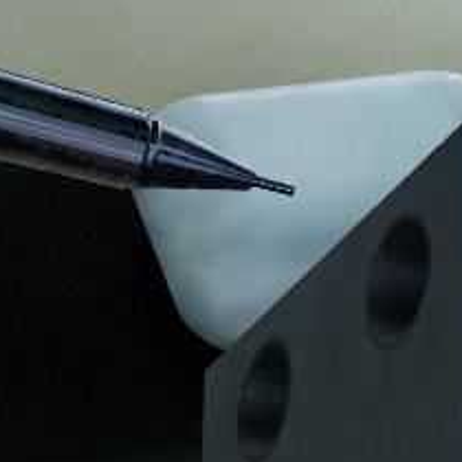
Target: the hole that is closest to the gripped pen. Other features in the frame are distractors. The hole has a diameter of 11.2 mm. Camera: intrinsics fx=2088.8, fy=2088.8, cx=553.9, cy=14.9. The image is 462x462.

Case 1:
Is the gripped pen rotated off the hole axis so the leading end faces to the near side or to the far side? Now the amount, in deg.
far side, 1 degree
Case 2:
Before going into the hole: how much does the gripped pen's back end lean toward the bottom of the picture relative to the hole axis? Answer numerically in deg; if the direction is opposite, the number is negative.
-1
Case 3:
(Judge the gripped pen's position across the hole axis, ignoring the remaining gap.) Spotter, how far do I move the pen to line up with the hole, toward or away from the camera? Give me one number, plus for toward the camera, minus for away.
+7 mm
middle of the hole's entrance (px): [397, 280]
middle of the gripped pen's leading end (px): [293, 190]
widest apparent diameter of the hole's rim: 128 px
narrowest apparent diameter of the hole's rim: 54 px
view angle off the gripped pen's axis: 67 degrees
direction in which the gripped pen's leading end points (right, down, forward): [0.83, 0.27, 0.48]
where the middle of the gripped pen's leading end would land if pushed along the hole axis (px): [380, 210]
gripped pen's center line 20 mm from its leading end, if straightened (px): [81, 141]
